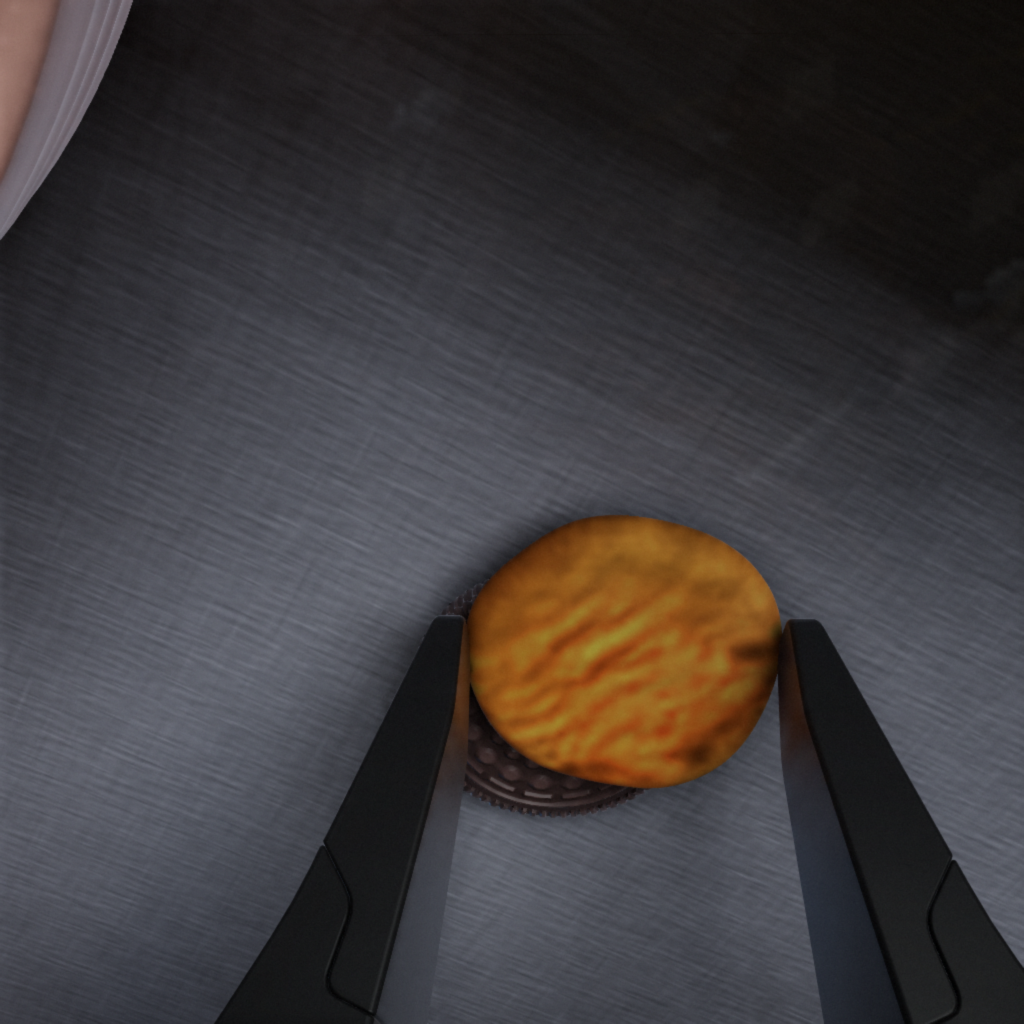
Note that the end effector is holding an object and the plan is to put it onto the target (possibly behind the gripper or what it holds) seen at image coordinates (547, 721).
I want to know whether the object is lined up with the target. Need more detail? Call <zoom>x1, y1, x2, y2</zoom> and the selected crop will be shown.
<zoom>340, 420, 930, 1010</zoom>
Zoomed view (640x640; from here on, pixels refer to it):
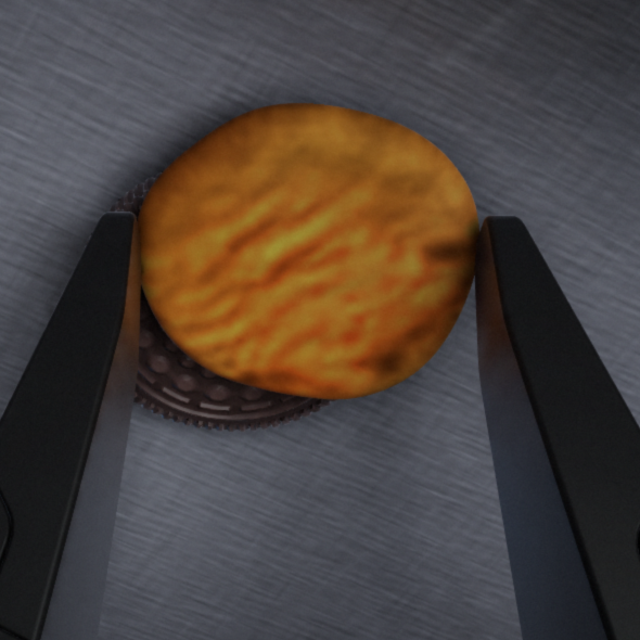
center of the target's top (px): (224, 327)
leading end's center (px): (306, 246)
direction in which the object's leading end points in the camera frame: [0.06, -0.44, 0.90]
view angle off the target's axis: 37°
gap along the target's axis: 1.0 mm
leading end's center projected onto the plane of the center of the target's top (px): (306, 242)
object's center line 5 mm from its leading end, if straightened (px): (308, 268)
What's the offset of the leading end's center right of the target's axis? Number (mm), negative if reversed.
11.3
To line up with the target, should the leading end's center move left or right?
left
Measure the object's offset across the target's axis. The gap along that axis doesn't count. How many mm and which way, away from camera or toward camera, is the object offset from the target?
13.6 mm toward the camera.
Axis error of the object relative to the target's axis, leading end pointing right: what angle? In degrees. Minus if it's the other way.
1
